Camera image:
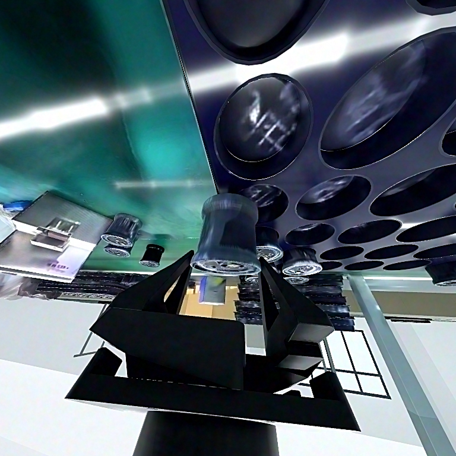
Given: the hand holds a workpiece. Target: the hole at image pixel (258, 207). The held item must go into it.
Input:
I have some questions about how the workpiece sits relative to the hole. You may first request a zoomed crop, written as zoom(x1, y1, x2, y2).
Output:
zoom(160, 120, 340, 300)
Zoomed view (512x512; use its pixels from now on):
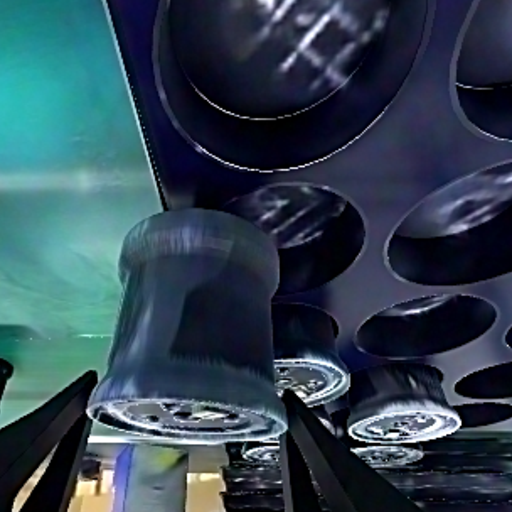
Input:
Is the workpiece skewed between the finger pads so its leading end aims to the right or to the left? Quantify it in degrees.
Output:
1° left
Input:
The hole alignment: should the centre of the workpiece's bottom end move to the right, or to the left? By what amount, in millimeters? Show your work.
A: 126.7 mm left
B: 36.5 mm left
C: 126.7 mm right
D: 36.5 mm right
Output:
Leading end at (199, 261), hole at (279, 249)
Gap along the axis ≈ 8.3 mm
Pushed straight in, it lands at (200, 248)
Its miss has a component of 79.2 px to the left
Scale that way ≈ 2.17 px/mm
Offset = 79.2 / 2.17 = 36.5 mm
So: D
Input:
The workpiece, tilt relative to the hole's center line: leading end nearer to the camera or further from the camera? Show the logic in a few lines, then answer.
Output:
Leading end at (199, 261)
50 mm back along its center line: (190, 366)
If it were straight, that would be at (193, 361)
The difference has a component of 6.7 px further from the camera
At about 1.2 px/mm, that's 6.7 / 1.2 = 5.6 mm
Its tail end leans asin(5.6 / 50) = 6° that way, so its leading end points nearer to the camera
So: Nearer
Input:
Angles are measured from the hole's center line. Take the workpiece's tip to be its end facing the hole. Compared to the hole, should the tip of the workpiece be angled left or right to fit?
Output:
Left.
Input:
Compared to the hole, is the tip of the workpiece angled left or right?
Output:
Right.
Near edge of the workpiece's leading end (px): (189, 206)
